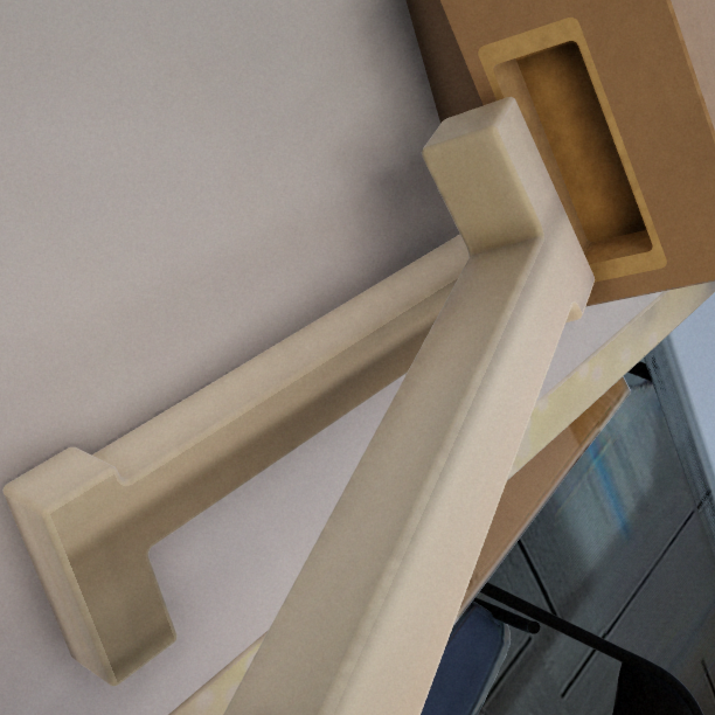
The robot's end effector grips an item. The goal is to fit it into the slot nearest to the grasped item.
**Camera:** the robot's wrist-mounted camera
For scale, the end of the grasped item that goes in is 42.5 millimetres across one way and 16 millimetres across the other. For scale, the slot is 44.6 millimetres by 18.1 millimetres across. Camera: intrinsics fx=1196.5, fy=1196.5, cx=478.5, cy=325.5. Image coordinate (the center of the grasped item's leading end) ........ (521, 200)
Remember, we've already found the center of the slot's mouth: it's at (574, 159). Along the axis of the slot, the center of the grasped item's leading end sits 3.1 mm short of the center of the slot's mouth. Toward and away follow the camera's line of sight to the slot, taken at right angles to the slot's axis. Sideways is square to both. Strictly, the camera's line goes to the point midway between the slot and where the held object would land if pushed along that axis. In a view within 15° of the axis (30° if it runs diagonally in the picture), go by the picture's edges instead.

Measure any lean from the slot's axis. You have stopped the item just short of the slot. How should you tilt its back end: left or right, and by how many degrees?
Left, 5.6°
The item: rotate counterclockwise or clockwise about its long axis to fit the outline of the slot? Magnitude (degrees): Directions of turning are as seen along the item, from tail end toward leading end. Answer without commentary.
1.0° clockwise
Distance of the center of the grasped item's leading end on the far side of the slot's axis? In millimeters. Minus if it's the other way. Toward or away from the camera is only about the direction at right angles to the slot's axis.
12.8
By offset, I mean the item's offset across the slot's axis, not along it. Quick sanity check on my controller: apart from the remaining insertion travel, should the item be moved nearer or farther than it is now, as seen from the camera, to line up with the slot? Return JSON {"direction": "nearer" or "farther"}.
{"direction": "nearer"}
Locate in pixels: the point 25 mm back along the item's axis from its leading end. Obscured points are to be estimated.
(490, 261)
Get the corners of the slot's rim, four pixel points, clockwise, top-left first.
(491, 66), (575, 38), (654, 250), (572, 268)
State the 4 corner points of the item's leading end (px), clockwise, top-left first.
(441, 118), (514, 92), (597, 279), (527, 298)
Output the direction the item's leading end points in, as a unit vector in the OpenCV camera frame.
[0.25, -0.53, 0.81]
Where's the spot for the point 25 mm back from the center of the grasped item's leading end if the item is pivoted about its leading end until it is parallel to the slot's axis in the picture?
(476, 257)
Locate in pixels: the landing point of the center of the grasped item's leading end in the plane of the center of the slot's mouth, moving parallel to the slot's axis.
(526, 194)
